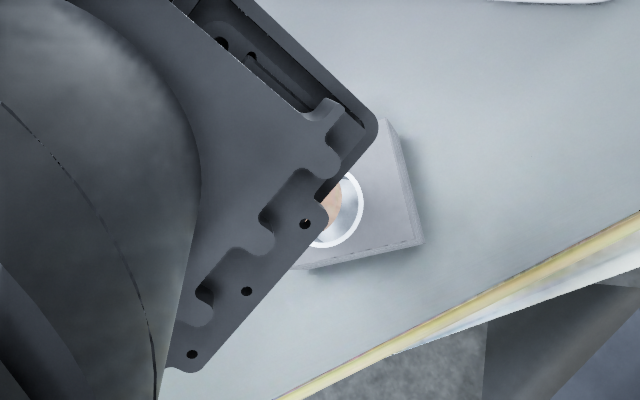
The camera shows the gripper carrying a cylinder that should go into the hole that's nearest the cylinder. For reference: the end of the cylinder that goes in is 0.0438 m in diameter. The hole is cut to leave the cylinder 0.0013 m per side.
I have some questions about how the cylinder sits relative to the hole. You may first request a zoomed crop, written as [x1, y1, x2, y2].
[240, 120, 380, 260]
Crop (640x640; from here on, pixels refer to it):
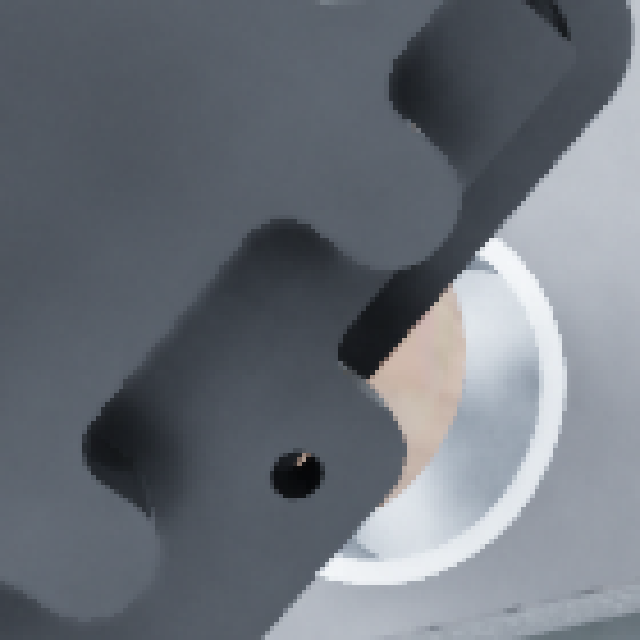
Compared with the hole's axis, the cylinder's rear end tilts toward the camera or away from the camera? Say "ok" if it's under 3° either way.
ok
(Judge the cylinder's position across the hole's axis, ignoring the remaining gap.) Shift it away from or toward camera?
Toward
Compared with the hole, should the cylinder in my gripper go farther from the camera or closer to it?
It should go closer to the camera.
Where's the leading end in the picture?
(308, 364)
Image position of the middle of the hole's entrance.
(380, 392)
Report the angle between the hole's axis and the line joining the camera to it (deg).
25
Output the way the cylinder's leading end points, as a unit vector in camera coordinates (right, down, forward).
[0.41, 0.19, 0.89]
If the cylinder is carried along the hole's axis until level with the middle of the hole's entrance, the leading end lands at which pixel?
(363, 387)
